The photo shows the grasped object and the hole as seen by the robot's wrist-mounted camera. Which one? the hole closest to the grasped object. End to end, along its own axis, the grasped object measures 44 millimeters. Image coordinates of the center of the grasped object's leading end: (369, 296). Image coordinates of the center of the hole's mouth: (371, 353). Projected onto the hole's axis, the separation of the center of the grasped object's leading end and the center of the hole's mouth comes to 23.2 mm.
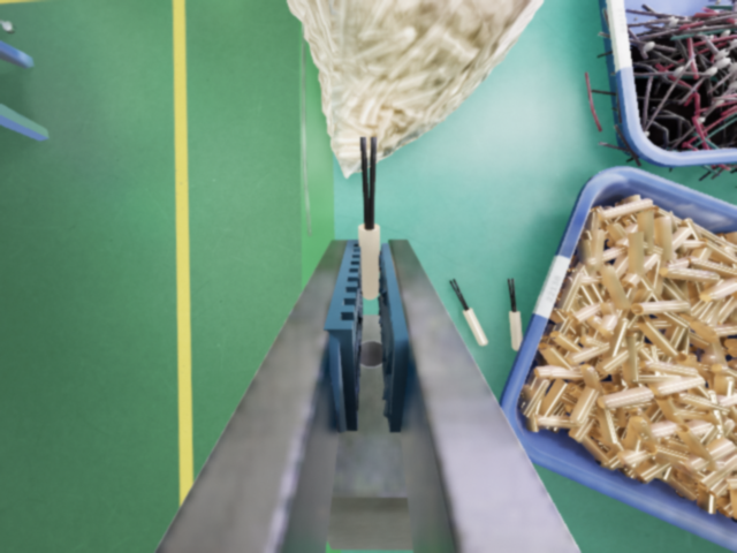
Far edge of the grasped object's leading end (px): (369, 290)
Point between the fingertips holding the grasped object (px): (369, 276)
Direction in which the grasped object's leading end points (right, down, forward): [0.01, 0.85, 0.53]
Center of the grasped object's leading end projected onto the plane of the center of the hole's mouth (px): (371, 347)
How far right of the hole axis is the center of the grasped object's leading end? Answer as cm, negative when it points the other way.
0.0
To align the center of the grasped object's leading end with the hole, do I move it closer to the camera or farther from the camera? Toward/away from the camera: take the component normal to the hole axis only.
Closer
